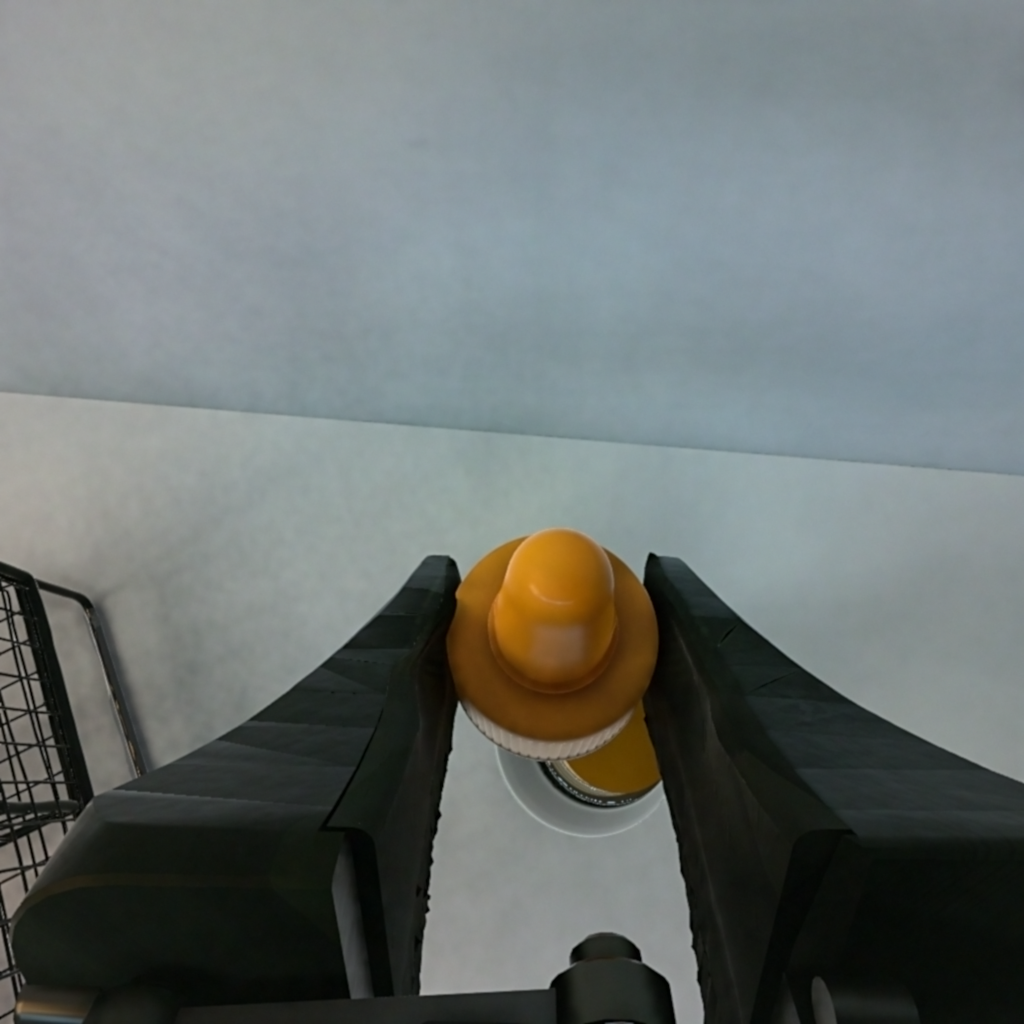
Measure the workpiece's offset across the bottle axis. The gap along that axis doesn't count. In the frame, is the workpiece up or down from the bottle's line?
It's up from the line in the frame.
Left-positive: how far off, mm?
15 mm
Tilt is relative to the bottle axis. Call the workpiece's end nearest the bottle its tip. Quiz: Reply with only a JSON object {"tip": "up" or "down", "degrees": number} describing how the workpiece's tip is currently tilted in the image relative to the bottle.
{"tip": "down", "degrees": 4.9}
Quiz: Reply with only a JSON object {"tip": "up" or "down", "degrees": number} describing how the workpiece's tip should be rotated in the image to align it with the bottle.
{"tip": "up", "degrees": 4.9}
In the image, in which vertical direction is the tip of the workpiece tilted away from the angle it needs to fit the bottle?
Down
